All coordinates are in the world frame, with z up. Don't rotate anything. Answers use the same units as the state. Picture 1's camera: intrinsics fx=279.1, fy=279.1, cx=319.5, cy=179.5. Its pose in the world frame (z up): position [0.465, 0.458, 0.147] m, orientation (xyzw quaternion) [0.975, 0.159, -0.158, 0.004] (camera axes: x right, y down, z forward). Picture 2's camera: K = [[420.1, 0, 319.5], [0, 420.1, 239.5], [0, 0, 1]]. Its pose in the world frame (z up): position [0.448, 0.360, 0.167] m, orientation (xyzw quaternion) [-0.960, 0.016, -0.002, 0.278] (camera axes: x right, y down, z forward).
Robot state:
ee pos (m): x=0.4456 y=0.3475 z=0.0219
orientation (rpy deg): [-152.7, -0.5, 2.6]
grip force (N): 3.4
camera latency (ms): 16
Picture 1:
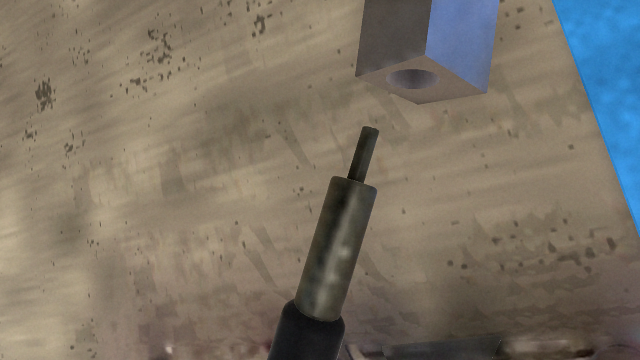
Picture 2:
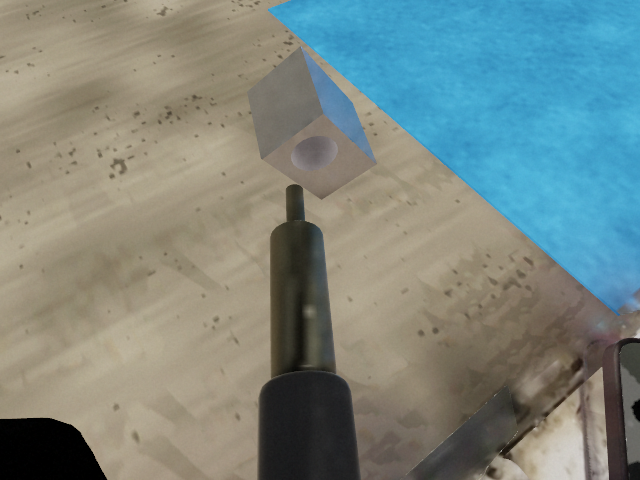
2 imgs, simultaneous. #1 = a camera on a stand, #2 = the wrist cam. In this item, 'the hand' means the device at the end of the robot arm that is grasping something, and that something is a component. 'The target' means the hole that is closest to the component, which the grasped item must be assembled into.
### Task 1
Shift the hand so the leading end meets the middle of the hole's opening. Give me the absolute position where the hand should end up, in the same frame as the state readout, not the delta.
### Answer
x=0.4553 y=0.3752 z=0.0155
